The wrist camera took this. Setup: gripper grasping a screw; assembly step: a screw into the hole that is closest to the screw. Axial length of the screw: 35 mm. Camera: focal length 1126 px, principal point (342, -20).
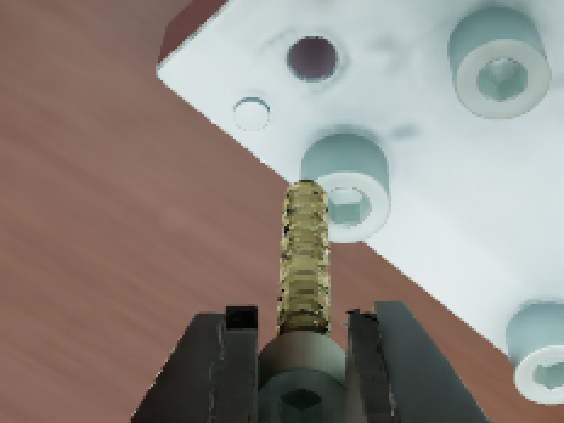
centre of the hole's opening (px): (312, 59)
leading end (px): (306, 194)
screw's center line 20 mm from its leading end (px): (304, 300)
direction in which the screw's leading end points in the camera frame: [-0.02, -0.32, 0.95]
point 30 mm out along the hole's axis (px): (310, 201)
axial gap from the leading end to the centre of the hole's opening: 29 mm
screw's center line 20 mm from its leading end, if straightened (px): (303, 326)
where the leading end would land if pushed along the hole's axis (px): (309, 57)

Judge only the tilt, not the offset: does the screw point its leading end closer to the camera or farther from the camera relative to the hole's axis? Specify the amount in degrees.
9° farther

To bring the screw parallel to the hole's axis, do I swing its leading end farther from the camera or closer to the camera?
closer

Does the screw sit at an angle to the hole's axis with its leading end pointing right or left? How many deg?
0°
